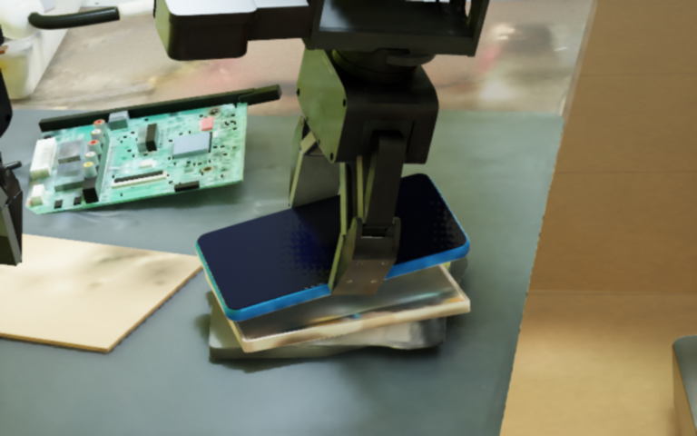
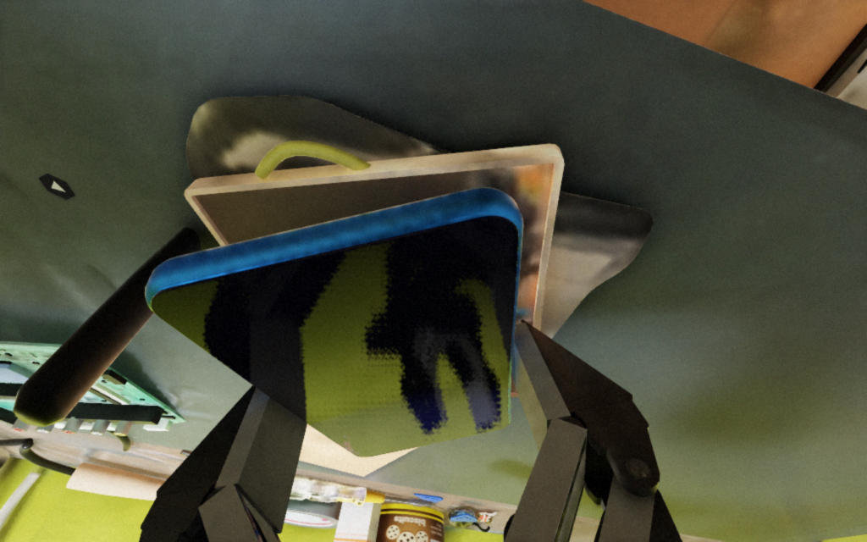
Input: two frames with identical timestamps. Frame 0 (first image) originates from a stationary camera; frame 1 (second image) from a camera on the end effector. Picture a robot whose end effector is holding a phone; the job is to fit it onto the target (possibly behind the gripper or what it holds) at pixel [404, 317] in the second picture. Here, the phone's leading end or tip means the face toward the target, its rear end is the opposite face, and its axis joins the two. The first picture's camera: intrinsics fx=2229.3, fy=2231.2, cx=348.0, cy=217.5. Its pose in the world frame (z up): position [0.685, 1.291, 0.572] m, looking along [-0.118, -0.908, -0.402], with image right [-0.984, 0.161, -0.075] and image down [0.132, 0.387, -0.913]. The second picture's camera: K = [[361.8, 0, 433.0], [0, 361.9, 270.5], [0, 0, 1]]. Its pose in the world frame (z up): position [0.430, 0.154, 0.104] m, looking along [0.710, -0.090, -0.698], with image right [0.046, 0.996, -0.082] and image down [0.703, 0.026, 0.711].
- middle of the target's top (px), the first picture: (333, 285)
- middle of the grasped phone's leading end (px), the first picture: (331, 251)
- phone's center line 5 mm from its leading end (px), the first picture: (330, 244)
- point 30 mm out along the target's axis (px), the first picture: (329, 238)
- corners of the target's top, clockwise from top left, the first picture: (207, 268), (413, 231), (466, 302), (246, 343)
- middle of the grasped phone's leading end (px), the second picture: (399, 367)
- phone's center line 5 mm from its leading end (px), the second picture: (400, 380)
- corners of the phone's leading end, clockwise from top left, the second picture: (132, 258), (514, 176), (506, 411), (354, 441)
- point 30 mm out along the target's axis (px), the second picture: (391, 387)
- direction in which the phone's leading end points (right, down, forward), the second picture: [-0.15, -0.76, 0.64]
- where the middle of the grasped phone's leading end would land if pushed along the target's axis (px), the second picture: (407, 317)
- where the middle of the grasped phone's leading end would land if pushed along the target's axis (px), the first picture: (334, 286)

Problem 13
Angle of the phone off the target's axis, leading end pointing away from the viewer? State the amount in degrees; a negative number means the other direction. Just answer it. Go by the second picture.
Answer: -2

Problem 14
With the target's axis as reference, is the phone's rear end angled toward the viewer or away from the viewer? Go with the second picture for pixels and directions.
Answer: away

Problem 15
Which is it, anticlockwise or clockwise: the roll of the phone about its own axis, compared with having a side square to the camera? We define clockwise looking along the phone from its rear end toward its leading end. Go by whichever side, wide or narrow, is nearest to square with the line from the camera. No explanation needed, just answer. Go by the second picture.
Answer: anticlockwise

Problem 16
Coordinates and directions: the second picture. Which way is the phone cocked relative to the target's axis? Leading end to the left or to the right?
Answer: left

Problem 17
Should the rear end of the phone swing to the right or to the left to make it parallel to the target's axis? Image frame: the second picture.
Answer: left

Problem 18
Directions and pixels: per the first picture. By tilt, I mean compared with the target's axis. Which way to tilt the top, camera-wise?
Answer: Away from the camera.
